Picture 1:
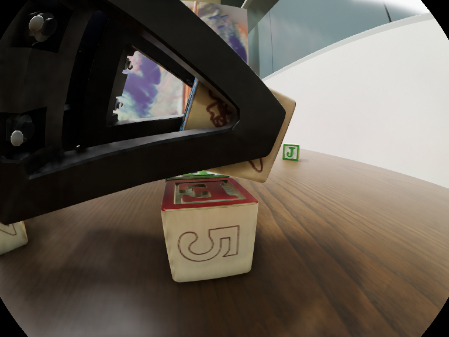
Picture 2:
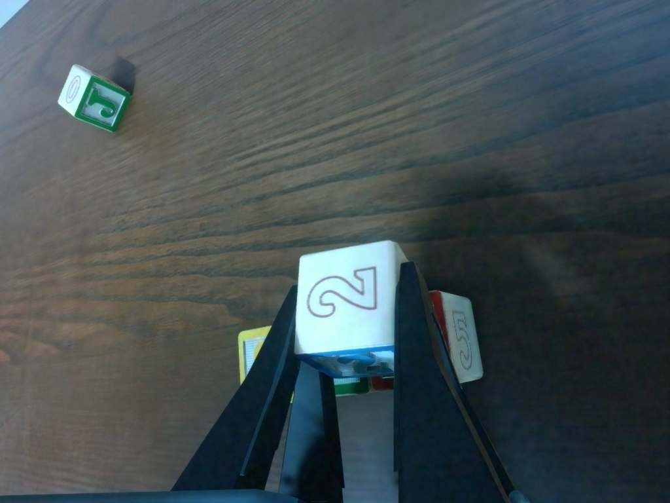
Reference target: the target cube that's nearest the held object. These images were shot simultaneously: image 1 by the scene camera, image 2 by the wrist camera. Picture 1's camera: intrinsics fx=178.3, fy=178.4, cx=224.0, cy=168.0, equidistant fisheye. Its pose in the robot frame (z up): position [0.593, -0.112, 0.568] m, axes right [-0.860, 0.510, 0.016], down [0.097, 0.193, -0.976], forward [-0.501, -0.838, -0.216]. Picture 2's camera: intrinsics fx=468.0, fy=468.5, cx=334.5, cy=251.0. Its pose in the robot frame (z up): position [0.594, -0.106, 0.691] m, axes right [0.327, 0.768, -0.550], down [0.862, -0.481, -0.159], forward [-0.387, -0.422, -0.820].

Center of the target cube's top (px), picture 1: (205, 189)
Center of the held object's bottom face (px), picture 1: (214, 159)
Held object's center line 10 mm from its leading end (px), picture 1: (222, 134)
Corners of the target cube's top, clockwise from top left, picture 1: (165, 179), (232, 176), (262, 201), (158, 210)
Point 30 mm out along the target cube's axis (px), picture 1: (205, 103)
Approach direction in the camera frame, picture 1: [-0.02, 0.98, 0.22]
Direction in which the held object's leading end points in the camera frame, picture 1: [-0.31, 0.89, 0.32]
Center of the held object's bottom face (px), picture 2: (377, 329)
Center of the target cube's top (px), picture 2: (405, 341)
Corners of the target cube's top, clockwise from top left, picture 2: (360, 303), (441, 288), (457, 385), (371, 392)
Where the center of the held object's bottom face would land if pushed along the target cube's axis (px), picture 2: (391, 330)
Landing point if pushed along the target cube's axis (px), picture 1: (214, 185)
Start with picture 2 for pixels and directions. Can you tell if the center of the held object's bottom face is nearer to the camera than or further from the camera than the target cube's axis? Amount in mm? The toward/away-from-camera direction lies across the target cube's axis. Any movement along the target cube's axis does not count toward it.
5.1 mm further
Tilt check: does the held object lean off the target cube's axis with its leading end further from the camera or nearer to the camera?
Further
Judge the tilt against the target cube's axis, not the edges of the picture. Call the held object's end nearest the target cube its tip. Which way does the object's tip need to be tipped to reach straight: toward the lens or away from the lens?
Toward the lens, by 9°.
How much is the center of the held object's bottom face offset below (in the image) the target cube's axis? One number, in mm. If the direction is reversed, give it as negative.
-3.6
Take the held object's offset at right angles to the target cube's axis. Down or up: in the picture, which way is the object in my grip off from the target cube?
up
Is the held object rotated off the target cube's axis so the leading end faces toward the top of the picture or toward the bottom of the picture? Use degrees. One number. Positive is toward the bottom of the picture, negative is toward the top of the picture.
+17
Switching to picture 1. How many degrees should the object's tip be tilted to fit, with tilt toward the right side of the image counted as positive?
17°
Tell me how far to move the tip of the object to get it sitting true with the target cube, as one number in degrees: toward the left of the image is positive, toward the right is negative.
-17°
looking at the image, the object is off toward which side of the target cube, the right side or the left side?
the right side
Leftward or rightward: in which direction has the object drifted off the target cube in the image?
Rightward
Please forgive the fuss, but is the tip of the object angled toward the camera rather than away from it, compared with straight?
No
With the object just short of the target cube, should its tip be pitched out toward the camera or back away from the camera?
Out toward the camera
